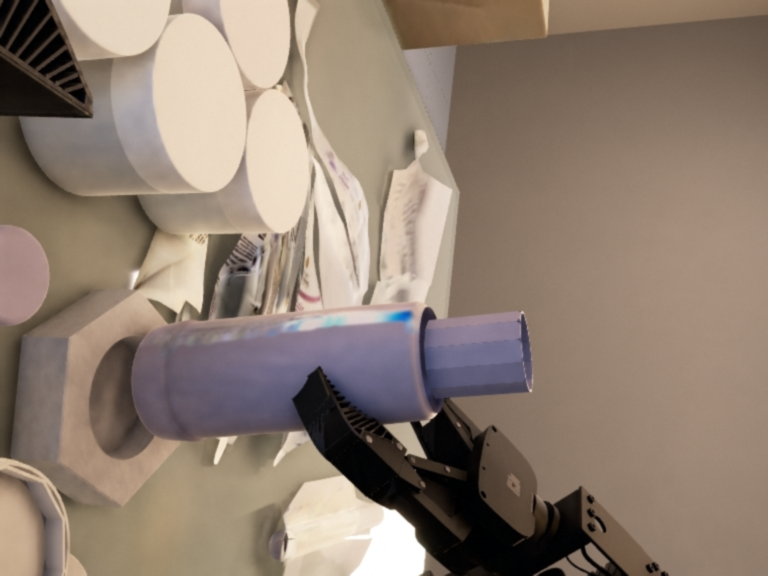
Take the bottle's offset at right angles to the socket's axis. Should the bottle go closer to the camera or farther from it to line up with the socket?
Closer
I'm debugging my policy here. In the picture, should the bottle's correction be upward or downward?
Downward
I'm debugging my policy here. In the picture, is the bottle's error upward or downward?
Upward
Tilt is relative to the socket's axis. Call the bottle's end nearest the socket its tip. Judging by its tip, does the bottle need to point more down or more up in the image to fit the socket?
up
